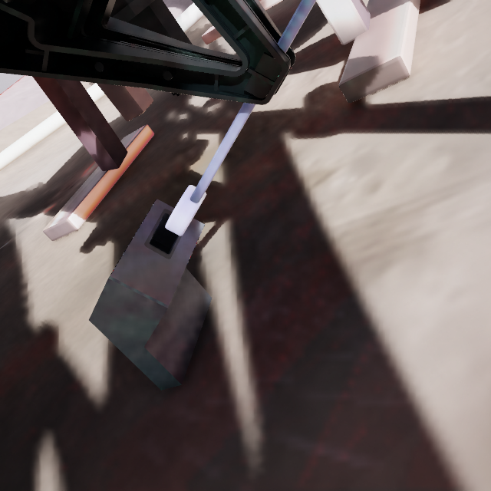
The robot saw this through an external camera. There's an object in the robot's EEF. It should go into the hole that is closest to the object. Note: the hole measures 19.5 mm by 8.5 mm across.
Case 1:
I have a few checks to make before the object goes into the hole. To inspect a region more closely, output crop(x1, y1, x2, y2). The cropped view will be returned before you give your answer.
crop(120, 30, 390, 300)
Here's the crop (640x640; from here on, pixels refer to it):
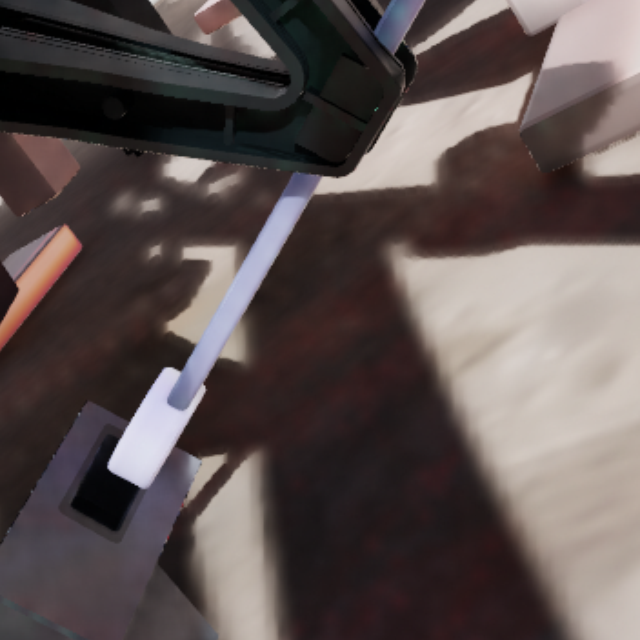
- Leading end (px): (131, 471)
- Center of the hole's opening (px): (112, 481)
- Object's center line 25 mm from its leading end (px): (204, 344)
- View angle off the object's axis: 56°
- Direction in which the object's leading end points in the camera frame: [-0.48, 0.70, 0.53]
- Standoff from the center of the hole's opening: 3 mm
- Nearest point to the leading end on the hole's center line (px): (120, 466)
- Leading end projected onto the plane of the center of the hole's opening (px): (123, 486)
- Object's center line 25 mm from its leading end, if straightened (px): (196, 353)
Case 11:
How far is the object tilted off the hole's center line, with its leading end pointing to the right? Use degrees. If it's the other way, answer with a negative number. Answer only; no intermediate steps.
-1
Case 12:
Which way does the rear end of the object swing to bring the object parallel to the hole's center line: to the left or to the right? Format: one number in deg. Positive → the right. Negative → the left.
-1
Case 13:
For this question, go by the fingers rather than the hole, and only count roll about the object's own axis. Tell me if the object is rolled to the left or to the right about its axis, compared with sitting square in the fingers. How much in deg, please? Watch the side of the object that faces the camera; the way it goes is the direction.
Left, 1°
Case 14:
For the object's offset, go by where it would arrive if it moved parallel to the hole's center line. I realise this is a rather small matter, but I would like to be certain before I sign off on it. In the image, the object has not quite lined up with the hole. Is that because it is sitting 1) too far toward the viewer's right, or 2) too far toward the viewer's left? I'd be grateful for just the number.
1
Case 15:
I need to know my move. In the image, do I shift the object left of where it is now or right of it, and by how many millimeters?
Left of it, 2 mm
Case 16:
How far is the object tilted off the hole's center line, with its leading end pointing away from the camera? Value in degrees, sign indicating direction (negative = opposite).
-7
